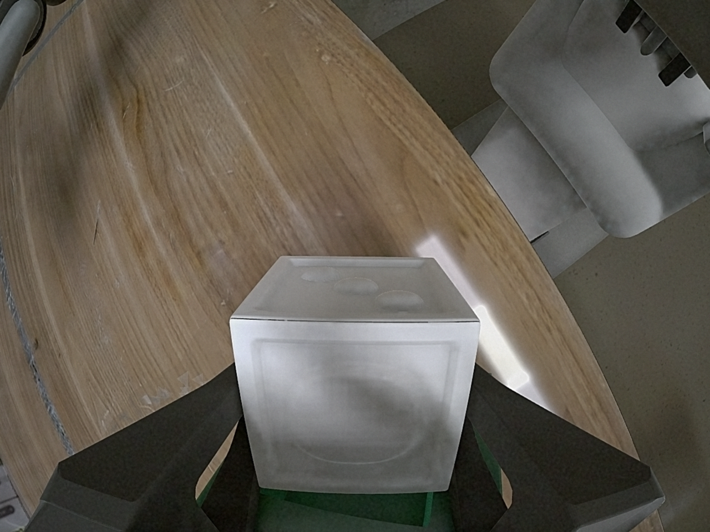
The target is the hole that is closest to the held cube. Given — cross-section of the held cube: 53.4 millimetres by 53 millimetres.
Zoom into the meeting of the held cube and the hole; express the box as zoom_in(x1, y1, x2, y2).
zoom_in(140, 182, 490, 532)
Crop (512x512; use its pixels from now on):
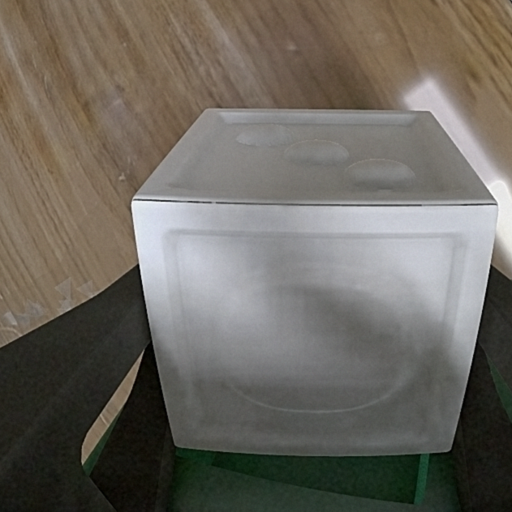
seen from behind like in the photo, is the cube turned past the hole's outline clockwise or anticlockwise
anticlockwise
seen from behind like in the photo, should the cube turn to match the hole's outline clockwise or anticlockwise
clockwise
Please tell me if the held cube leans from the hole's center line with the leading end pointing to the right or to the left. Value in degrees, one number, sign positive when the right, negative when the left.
-0.8
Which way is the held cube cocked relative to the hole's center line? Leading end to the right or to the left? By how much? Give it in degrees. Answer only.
0.8° left
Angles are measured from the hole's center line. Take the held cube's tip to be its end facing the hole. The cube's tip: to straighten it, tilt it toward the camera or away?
Away, by 4.8°.
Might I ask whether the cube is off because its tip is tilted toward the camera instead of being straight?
Yes
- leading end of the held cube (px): (314, 368)
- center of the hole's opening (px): (317, 388)
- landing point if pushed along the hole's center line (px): (314, 388)
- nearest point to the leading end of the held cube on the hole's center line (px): (316, 368)
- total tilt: 4.9°
